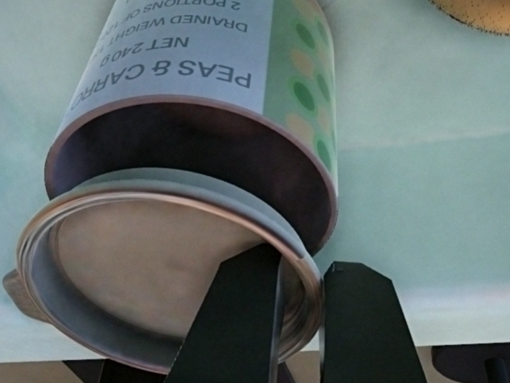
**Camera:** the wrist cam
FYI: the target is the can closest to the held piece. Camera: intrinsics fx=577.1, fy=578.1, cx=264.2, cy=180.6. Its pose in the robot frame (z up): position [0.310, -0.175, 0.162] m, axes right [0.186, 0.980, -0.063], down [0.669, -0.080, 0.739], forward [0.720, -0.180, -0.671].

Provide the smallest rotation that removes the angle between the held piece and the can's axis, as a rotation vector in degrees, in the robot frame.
[-1, 5, 0]
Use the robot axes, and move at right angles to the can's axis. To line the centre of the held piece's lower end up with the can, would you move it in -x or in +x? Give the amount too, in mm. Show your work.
Move right ≈ 0.4 mm, along [0.39, 0.92, 0.00]
Move away from the camera ≈ -11.5 mm, along [0.92, -0.39, 0.00]
x: 0.4 × 0.39 + -11.5 × 0.92 = -10.4 mm
So: -x, 10.4 mm
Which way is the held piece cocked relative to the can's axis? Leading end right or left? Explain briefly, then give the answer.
Leading end at [179, 265]
10 mm back along its center line: [169, 302]
If it were straight, that would be at [171, 305]
The difference has a component of 2.4 px left
At about 4.79 px/mm, that's 2.4 / 4.79 = 0.5 mm
Its back end leans asin(0.5 / 10) = 3° that way, so its leading end points right
So: right
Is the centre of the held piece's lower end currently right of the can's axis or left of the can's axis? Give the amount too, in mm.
left, 0.4 mm
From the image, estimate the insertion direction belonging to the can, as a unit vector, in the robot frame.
[0.00, 0.00, -1.00]
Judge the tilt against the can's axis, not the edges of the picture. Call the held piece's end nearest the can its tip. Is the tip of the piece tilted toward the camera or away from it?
away
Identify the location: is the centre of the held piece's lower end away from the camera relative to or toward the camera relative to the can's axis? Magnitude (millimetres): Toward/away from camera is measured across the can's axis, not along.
away, 11.5 mm
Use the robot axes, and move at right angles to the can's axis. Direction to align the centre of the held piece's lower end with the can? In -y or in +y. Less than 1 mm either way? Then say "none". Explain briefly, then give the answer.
Move right ≈ 0.4 mm, along [0.39, 0.92, 0.00]
Move away from the camera ≈ -11.5 mm, along [0.92, -0.39, 0.00]
y: 0.4 × 0.92 + -11.5 × -0.39 = 4.9 mm
So: +y
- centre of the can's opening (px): [191, 209]
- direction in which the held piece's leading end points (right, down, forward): [0.09, -0.67, 0.73]
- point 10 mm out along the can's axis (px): [184, 247]
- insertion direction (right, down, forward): [0.06, -0.74, 0.67]
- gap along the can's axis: 7.2 mm
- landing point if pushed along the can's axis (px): [184, 239]
